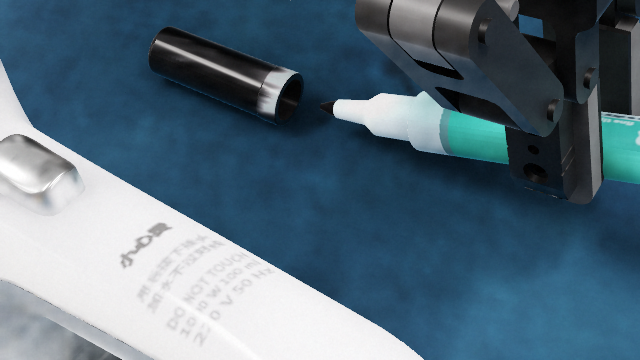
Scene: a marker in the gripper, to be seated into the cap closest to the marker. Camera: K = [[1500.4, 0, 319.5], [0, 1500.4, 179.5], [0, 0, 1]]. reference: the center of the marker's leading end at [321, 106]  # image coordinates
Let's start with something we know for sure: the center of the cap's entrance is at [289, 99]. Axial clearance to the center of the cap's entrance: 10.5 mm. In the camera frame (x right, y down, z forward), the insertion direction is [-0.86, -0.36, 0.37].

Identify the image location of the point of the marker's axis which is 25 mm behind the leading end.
[395, 116]
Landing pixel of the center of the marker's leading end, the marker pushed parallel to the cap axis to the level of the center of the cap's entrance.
[289, 93]
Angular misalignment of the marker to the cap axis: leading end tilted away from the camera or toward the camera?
away
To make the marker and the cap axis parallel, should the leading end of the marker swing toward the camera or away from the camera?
toward
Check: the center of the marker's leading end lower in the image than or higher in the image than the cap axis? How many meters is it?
0.002 m higher
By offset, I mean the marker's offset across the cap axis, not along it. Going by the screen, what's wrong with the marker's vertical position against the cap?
It's high
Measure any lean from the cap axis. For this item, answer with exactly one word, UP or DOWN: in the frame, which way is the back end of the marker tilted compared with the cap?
UP
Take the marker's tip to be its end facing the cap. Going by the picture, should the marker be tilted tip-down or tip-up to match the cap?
tip-up
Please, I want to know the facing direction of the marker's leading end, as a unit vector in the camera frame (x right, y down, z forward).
[-0.80, -0.14, 0.59]
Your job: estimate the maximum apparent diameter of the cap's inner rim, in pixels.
44
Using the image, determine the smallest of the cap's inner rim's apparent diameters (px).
18
